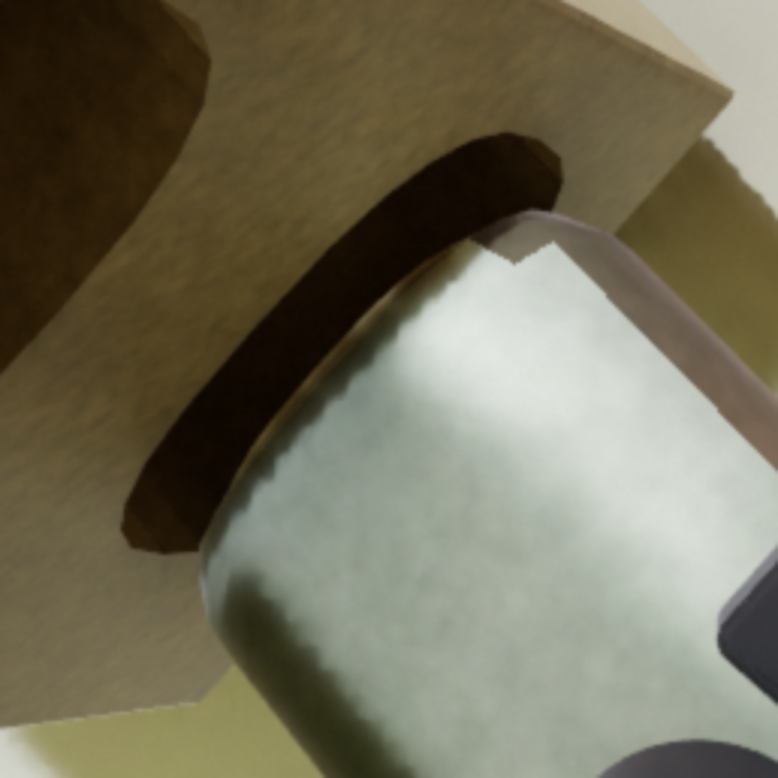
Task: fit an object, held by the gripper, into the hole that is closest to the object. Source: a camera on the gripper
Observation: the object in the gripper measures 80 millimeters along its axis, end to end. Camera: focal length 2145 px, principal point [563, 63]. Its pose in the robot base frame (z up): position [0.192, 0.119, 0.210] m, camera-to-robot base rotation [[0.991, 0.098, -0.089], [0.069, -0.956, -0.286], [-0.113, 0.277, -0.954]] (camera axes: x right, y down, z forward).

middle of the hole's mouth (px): [349, 349]
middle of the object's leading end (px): [369, 376]
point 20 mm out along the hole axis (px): [503, 527]
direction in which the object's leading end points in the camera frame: [-0.65, -0.63, 0.43]
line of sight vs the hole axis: 66 deg
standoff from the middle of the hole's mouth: 1.1 mm
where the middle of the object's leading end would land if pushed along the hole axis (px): [361, 366]

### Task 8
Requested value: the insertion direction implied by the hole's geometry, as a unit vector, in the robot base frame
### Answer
[-0.74, 0.44, -0.51]

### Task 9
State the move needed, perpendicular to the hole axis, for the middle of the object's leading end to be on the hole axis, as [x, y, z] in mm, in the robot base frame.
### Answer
[-0.5, 2.9, 3.1]

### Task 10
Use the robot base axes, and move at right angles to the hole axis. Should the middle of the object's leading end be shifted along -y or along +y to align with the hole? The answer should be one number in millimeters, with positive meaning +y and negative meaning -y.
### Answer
+2.9

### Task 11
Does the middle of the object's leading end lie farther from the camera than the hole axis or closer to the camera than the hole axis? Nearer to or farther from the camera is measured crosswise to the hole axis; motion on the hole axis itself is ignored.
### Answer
farther

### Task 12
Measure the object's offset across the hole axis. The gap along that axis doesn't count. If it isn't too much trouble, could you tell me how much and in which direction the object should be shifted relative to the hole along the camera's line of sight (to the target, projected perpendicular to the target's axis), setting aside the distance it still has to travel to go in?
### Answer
4.3 mm toward the camera
